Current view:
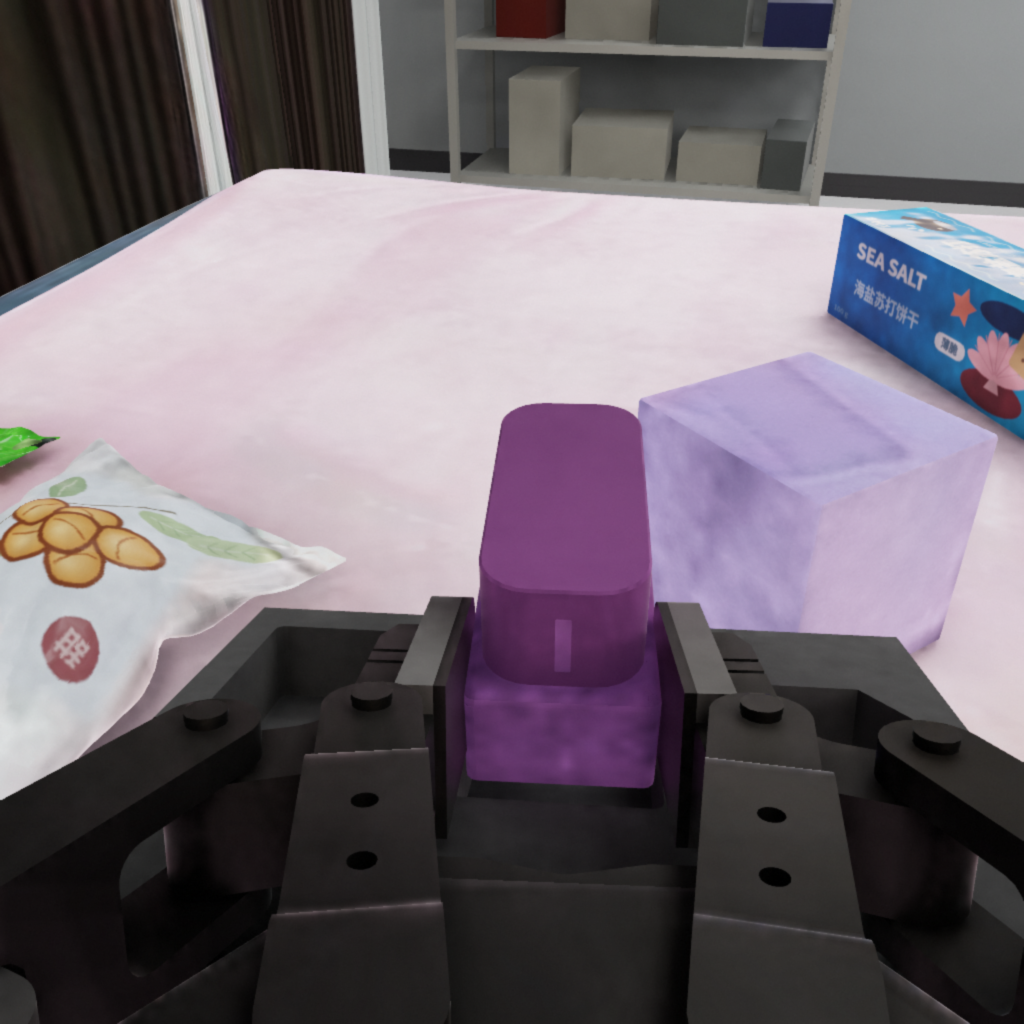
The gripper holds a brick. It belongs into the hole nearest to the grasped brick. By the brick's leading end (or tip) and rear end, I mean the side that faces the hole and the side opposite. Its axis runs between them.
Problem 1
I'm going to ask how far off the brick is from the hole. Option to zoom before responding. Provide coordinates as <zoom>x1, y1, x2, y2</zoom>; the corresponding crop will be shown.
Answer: <zoom>220, 370, 750, 900</zoom>
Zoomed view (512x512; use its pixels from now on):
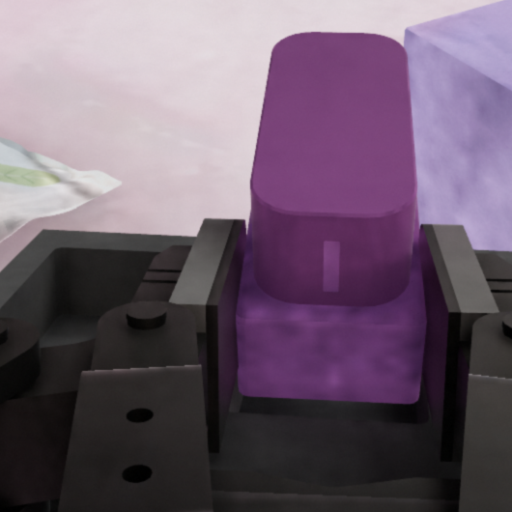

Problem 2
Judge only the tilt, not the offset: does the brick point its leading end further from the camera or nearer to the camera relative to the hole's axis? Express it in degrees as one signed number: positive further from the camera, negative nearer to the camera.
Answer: +20

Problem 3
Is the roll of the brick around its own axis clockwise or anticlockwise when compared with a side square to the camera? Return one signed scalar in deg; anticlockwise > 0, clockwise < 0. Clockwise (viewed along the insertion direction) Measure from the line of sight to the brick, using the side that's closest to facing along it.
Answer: -1

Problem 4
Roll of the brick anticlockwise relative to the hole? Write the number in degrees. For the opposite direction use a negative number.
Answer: +1

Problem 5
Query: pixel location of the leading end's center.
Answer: [332, 271]

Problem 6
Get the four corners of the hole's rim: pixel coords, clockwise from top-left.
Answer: [262, 257], [414, 264], [430, 424], [214, 410]

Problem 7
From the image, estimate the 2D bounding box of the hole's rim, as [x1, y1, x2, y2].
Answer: [214, 257, 430, 424]

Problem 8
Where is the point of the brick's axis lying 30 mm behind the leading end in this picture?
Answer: [336, 142]

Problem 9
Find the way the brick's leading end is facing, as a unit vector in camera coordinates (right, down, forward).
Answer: [0.01, 0.83, 0.56]

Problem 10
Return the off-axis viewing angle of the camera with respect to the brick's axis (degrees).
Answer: 48°

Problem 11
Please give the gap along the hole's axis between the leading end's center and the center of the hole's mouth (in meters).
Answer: 0.0109 m

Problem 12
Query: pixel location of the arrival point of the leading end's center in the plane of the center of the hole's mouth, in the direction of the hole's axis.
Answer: [331, 323]
